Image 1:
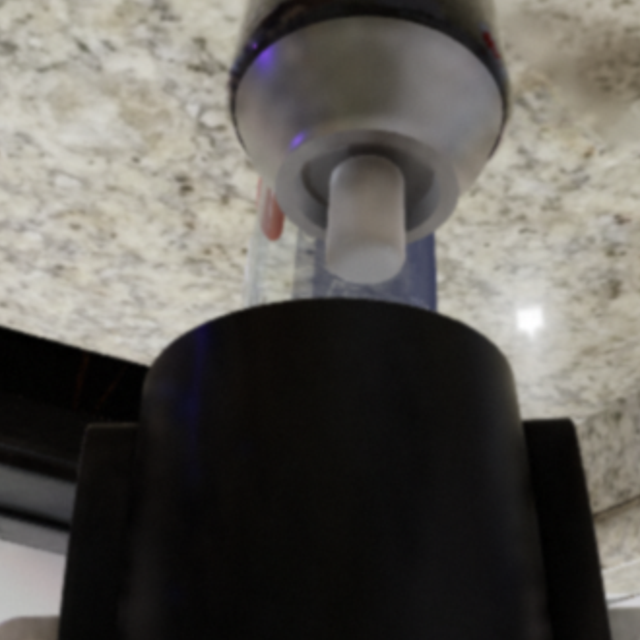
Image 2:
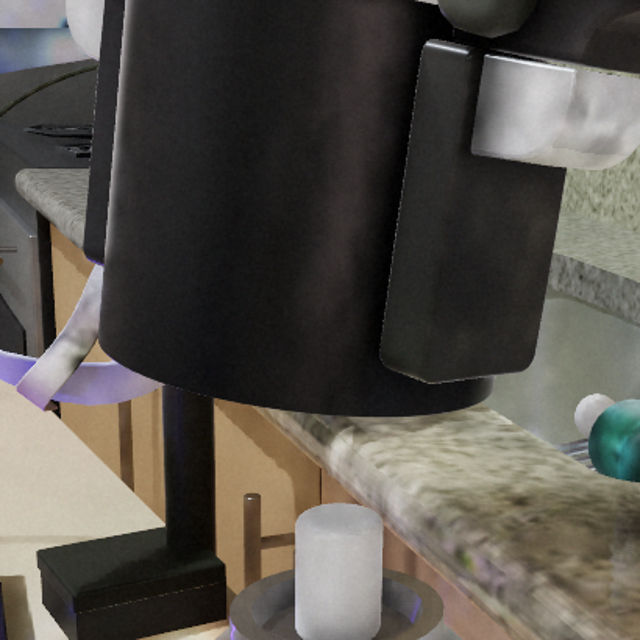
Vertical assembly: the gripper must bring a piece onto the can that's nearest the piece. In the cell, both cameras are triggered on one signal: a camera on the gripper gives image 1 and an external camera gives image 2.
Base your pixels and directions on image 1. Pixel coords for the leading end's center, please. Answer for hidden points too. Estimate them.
(329, 408)
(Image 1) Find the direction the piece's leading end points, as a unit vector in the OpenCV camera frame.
[-0.01, -0.76, 0.65]
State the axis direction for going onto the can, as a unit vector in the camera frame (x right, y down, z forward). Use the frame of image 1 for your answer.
[0.06, -0.82, 0.57]
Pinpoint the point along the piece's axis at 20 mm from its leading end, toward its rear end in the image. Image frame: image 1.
(332, 544)
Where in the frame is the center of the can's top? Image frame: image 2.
(339, 515)
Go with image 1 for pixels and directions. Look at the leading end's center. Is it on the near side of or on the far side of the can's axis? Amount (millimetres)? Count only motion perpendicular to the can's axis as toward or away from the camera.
Far side, 3.0 mm
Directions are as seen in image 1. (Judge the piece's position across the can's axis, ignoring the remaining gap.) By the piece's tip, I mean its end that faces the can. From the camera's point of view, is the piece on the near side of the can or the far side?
The far side.
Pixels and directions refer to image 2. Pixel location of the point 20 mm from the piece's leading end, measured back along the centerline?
(322, 211)
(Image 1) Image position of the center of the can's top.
(365, 265)
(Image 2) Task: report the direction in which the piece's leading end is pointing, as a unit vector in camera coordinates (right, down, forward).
[-0.18, 0.95, 0.25]
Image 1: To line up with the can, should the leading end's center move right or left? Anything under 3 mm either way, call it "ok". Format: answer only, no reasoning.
Right
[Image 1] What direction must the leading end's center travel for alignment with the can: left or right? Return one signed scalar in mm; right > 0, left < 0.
4.2
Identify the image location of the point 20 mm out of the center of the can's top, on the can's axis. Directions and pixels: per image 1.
(361, 386)
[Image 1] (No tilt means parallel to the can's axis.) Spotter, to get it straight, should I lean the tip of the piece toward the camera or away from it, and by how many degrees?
Toward the camera, 5°
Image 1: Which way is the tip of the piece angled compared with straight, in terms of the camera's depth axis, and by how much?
Away from the camera, 5°
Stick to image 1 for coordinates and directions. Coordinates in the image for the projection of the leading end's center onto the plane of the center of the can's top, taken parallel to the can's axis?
(337, 275)
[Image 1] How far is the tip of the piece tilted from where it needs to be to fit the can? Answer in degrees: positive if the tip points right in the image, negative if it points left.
-4°
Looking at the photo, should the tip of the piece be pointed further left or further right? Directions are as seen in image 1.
It should be pointed further right.
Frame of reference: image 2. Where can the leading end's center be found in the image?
(303, 359)
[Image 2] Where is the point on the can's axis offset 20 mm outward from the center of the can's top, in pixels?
(341, 377)
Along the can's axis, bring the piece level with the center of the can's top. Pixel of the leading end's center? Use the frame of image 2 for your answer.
(302, 513)
